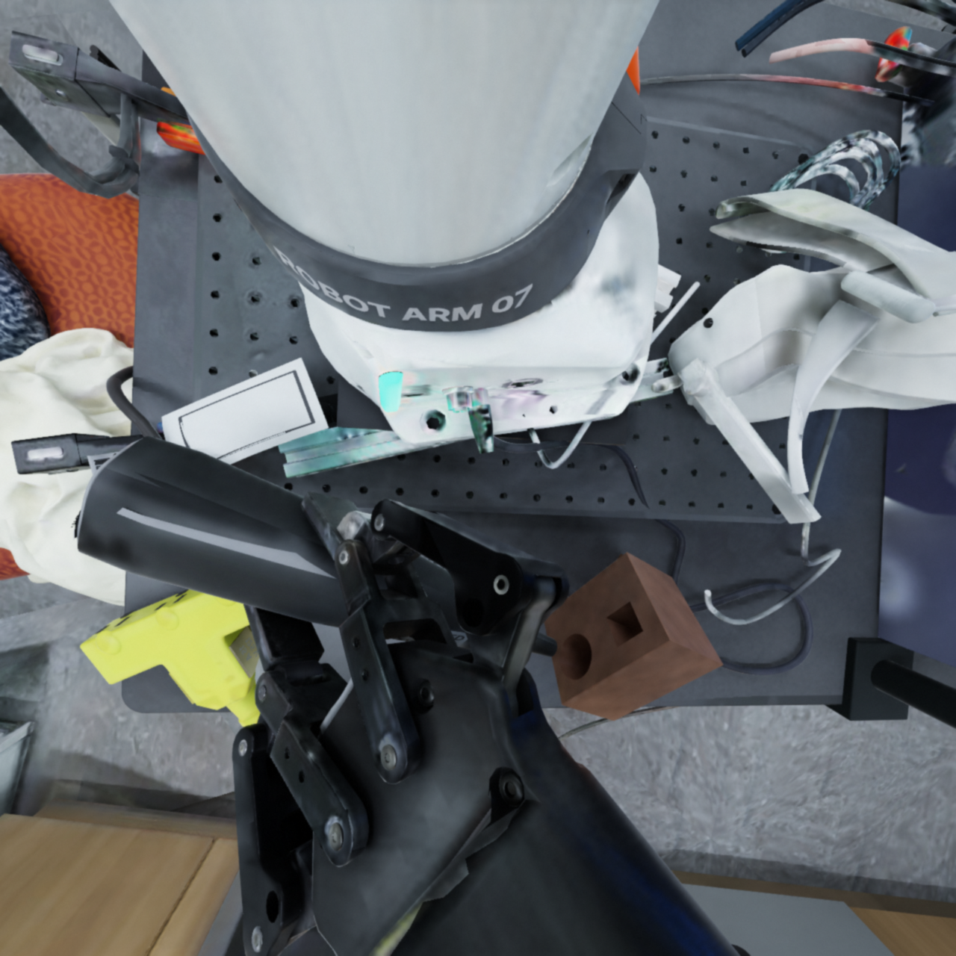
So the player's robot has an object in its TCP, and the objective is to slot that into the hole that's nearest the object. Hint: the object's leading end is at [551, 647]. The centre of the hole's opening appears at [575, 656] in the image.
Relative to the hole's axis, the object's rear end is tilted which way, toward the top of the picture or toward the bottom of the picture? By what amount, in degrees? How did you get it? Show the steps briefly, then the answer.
Leading end at [551, 647]
50 mm back along its center line: [481, 623]
If it were straight, that would be at [481, 621]
The difference has a component of 2.3 px toward the bottom of the picture
At about 2.01 px/mm, that's 2.3 / 2.01 = 1.1 mm
Its rear end leans asin(1.1 / 50) = 1° that way, so its leading end points toward the top of the picture
=> Down, 1°
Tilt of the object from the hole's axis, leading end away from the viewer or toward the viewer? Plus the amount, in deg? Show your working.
If it were straight, the object would be seen about 49° from end-on
It's seen about 48° from end-on
Its rear end leans 49 - 48 = 1° toward the viewer, so its leading end points away from the viewer
=> Away, 1°
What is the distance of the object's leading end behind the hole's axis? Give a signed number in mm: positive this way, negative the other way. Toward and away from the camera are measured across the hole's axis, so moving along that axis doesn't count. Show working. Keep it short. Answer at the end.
Leading end at [551, 647], hole at [575, 656]
Gap along the axis ≈ 16.0 mm
Pushed straight in, it lands at [570, 654]
Its miss has a component of 4.3 px away from the viewer
Scale that way ≈ 1.26 px/mm
Offset = 4.3 / 1.26 = 3.4 mm
=> 3.4
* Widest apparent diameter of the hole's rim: 46 px
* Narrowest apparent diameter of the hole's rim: 32 px
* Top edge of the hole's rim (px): [580, 634]
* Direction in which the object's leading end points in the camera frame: [0.81, 0.43, 0.39]
